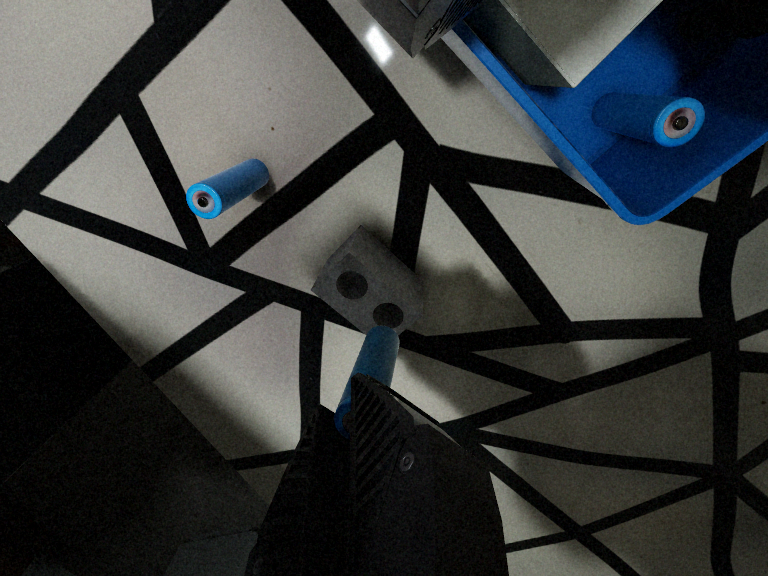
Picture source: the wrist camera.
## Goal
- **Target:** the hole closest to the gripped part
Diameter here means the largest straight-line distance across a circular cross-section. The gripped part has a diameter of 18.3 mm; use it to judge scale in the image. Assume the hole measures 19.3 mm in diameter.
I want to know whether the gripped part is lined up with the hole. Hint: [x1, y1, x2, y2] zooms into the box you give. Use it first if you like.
[280, 260, 490, 470]
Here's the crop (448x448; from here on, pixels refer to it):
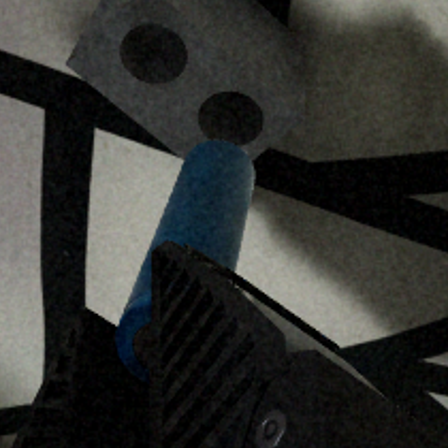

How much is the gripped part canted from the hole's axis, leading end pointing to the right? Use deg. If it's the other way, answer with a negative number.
3

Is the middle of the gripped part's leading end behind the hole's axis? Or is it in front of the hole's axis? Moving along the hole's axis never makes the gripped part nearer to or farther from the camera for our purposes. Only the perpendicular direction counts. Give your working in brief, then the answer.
Leading end at (218, 172), hole at (230, 119)
Gap along the axis ≈ 35.2 mm
Pushed straight in, it lands at (231, 98)
Its miss has a component of 21.0 px toward the viewer
Scale that way ≈ 2.9 px/mm
Offset = 21.0 / 2.9 = 7.2 mm
=> In front

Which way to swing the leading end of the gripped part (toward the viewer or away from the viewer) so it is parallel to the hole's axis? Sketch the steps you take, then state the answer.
If it were straight, the gripped part would be seen about 37° from end-on
It's seen about 28° from end-on
Its back end leans 37 - 28 = 9° toward the viewer, so its leading end points away from the viewer
=> Toward
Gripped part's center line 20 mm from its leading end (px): (206, 212)
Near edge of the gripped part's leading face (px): (224, 139)
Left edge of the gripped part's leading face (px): (182, 165)
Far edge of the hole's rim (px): (226, 146)
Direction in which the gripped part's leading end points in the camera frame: [0.13, -0.33, 0.94]
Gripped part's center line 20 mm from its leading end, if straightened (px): (209, 224)
